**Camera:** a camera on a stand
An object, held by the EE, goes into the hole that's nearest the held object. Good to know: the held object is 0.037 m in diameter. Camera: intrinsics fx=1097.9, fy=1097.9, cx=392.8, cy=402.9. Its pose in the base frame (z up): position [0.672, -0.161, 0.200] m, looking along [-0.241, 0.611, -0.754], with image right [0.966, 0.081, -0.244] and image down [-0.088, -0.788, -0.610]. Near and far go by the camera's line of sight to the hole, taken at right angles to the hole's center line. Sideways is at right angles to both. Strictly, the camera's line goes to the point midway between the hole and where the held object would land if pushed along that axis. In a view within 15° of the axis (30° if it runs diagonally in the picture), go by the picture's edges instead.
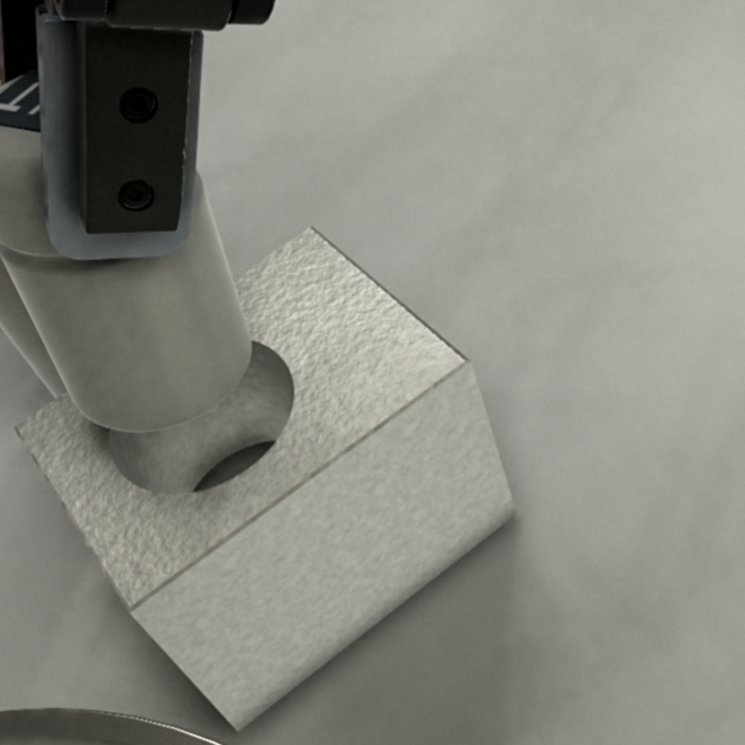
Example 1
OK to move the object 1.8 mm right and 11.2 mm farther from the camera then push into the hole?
Not yet. That move goes the wrong way. Tilt the object's rear end 8° left, pivoting on its bottom. Shift the object 1.8 mm right and 11.2 mm closer to the camera. Then guide it straight in.

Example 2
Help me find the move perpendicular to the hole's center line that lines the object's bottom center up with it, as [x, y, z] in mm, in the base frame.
[7.9, -8.2, 0.0]

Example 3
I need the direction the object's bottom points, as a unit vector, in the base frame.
[-0.09, -0.11, -0.99]

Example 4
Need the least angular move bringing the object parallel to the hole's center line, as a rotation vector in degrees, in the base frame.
[6, -5, 0]

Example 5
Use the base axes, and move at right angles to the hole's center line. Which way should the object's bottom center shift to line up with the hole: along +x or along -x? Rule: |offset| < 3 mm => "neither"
+x

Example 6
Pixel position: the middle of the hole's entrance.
[200, 411]

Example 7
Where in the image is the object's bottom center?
[164, 370]

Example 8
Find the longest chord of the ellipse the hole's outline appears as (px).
198 px

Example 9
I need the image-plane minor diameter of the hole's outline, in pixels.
139 px

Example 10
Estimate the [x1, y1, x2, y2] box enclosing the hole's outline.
[108, 337, 293, 494]

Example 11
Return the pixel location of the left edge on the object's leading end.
[79, 409]

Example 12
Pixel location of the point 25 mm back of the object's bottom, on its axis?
[124, 272]

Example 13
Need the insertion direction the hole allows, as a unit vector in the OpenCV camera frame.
[0.24, 0.61, 0.75]

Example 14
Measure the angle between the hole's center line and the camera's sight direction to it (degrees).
45°

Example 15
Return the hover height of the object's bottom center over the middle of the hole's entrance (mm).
4.1 mm

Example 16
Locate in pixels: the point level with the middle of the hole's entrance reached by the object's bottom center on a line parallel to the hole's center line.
[172, 383]

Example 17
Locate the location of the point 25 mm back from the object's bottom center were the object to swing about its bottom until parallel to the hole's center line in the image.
[109, 284]
